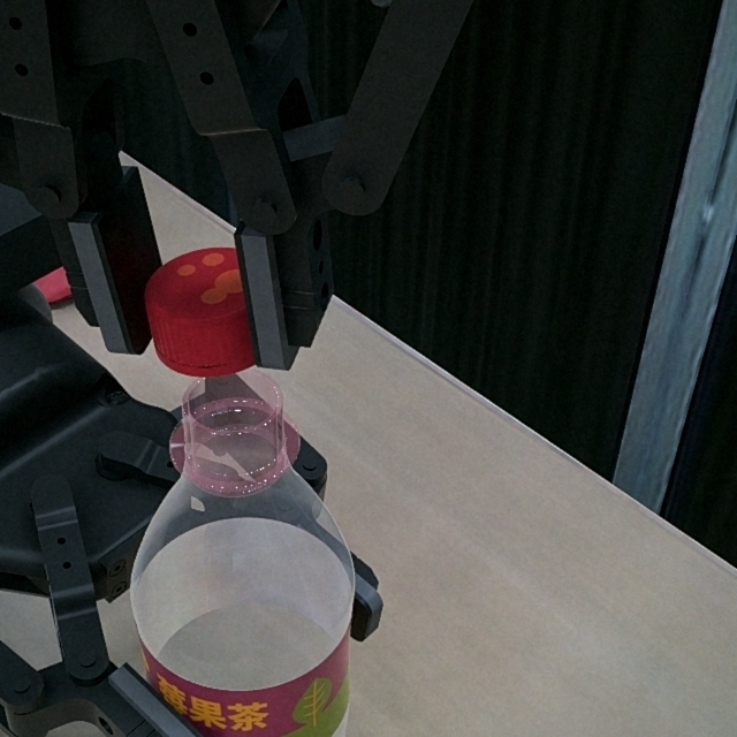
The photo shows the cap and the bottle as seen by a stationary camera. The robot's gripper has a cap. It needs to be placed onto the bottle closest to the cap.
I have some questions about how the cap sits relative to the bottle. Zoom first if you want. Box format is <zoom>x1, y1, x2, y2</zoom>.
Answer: <zoom>60, 190, 340, 470</zoom>
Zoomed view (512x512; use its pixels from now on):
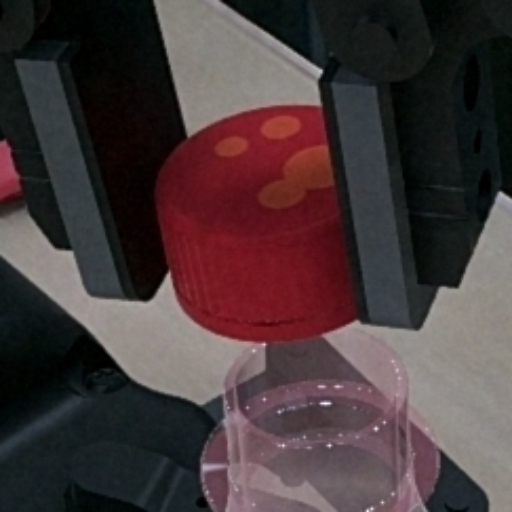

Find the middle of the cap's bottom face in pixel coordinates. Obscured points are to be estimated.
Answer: (291, 268)

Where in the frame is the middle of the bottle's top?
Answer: (315, 382)

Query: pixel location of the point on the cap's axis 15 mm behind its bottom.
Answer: (270, 170)

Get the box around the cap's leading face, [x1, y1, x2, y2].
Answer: [174, 198, 407, 344]

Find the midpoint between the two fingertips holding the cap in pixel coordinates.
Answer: (269, 227)

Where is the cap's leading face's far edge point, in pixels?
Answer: (285, 200)

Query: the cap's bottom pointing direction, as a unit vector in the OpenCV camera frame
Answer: [0.09, 0.77, 0.64]

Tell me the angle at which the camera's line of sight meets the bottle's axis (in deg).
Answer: 47°

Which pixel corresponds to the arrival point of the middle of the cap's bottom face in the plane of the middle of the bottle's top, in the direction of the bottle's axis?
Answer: (304, 407)

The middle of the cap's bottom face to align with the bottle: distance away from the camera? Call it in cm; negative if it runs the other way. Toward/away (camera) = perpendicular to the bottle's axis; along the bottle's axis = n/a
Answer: 0.5

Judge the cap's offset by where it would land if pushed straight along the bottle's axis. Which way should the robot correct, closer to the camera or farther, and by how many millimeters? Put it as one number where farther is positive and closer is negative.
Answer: +5 mm

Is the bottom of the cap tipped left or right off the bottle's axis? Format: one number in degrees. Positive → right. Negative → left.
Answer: 5

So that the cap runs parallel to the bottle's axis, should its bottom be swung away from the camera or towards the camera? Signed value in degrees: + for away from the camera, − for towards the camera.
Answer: 2
